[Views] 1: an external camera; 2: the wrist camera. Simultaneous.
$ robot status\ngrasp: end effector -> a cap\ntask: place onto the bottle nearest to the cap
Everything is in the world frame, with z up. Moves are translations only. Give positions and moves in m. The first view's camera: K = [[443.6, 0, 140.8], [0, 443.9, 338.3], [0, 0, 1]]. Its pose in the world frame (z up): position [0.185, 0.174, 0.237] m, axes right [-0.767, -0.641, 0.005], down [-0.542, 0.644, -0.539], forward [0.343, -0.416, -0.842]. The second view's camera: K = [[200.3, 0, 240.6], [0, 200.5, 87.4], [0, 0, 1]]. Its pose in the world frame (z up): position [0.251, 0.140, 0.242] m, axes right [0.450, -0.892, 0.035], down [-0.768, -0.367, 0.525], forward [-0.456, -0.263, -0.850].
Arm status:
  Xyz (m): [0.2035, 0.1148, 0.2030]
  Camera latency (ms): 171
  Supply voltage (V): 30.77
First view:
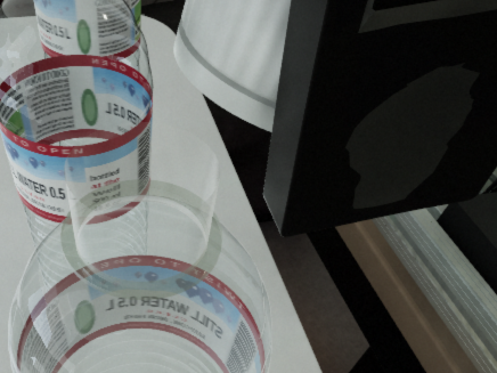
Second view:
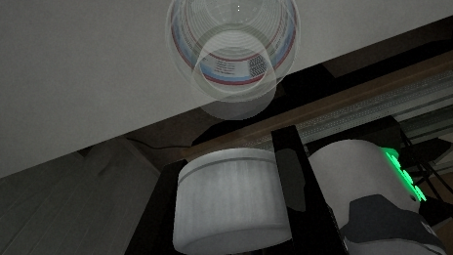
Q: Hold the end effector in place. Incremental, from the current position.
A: [0.0000, 0.0000, 0.0000]

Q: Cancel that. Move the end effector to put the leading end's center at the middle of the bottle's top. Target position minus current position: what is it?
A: [0.0161, 0.0076, -0.0293]
